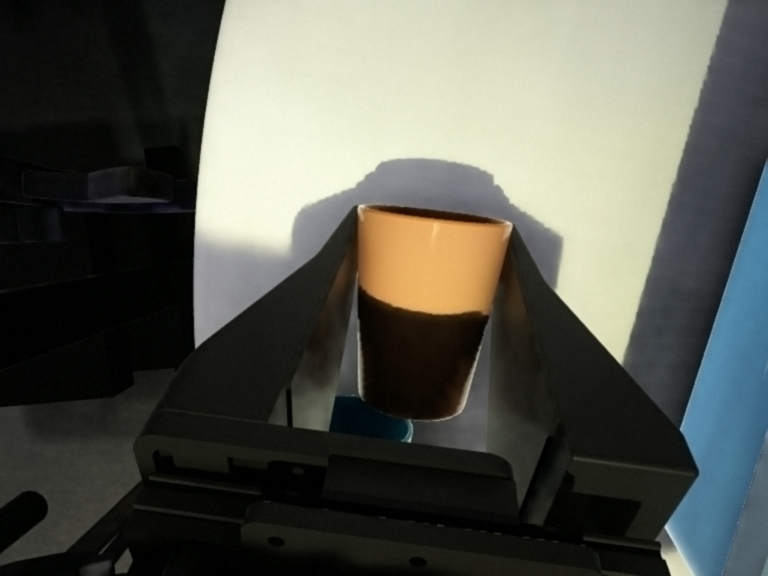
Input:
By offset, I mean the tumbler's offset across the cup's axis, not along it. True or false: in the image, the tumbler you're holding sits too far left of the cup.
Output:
False

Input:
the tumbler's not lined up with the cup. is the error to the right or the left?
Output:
to the right

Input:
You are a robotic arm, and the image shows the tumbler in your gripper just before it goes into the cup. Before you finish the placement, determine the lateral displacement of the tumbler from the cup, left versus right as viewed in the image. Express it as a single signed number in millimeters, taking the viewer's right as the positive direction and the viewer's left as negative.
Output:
+17 mm

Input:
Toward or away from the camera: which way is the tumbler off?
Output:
Toward the camera

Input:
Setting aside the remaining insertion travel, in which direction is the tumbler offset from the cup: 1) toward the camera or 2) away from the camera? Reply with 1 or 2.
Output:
1
